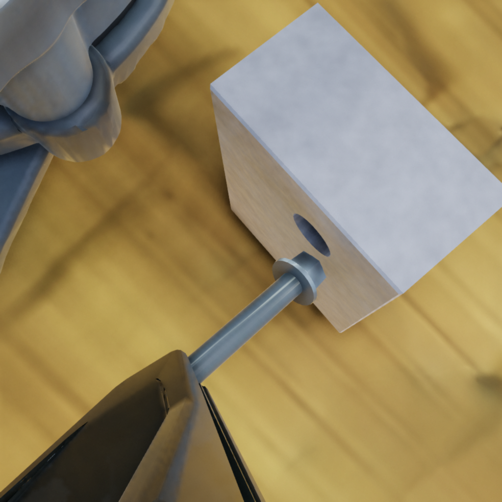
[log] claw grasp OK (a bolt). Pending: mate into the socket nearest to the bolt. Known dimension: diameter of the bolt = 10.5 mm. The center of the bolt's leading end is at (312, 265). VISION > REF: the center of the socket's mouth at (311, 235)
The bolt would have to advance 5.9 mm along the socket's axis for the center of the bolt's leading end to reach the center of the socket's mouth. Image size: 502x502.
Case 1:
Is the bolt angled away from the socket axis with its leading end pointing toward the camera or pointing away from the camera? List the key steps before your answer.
If it were straight, the bolt would be seen about 78° from end-on
It's seen about 58° from end-on
Its tail end leans 78 - 58 = 20° toward the camera, so its leading end points away from the camera
=> Away

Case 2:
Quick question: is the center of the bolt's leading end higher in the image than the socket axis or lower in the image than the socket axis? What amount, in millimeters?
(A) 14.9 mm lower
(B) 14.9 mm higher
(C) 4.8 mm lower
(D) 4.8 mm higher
C

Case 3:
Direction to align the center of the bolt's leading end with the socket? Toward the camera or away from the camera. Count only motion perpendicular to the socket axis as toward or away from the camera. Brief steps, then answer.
Leading end at (312, 265), socket at (311, 235)
Gap along the axis ≈ 5.9 mm
Pushed straight in, it lands at (335, 246)
Its miss has a component of 10.8 px toward the camera
Scale that way ≈ 1.23 px/mm
Offset = 10.8 / 1.23 = 8.8 mm
=> Away

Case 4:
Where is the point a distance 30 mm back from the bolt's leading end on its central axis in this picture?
(198, 366)

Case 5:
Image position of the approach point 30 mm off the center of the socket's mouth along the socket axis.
(201, 326)

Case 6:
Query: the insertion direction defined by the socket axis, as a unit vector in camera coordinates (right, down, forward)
[0.77, -0.63, 0.14]

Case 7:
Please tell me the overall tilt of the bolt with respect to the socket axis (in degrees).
20°
